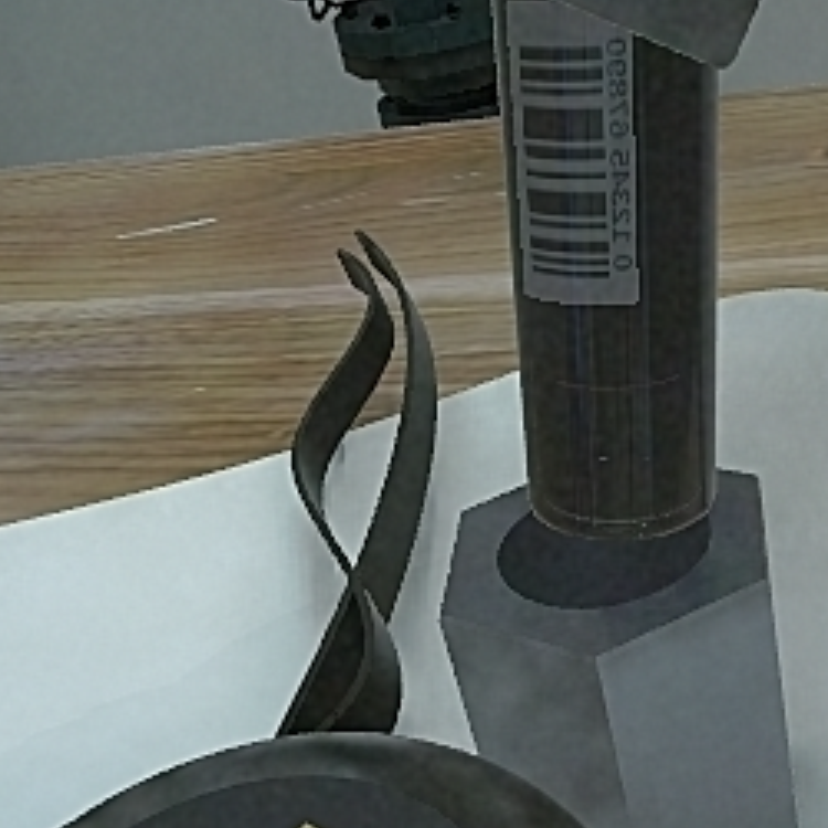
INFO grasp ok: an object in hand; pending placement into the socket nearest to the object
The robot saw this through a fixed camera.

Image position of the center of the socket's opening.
(602, 542)

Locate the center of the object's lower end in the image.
(622, 504)

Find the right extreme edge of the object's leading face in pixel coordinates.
(714, 497)

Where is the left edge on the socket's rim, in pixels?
(496, 562)

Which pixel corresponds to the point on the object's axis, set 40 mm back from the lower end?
(607, 71)

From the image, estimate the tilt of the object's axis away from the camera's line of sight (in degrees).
65 deg

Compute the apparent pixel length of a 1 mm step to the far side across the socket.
5.8

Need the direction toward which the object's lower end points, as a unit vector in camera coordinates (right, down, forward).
[0.07, 0.87, 0.48]

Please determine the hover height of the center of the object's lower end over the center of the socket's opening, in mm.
2.0 mm

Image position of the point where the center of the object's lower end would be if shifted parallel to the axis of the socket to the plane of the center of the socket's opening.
(625, 521)

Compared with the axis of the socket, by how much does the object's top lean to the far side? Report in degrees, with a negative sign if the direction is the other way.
+7

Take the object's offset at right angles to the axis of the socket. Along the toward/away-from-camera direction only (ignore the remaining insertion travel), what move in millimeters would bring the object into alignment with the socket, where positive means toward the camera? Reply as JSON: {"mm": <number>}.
{"mm": 2.9}

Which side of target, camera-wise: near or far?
Far.

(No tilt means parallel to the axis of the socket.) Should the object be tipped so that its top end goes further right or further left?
left

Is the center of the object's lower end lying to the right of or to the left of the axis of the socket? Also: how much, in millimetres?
Right, 2.5 mm

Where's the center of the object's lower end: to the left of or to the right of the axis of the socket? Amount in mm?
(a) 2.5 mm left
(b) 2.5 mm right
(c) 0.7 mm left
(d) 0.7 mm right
b
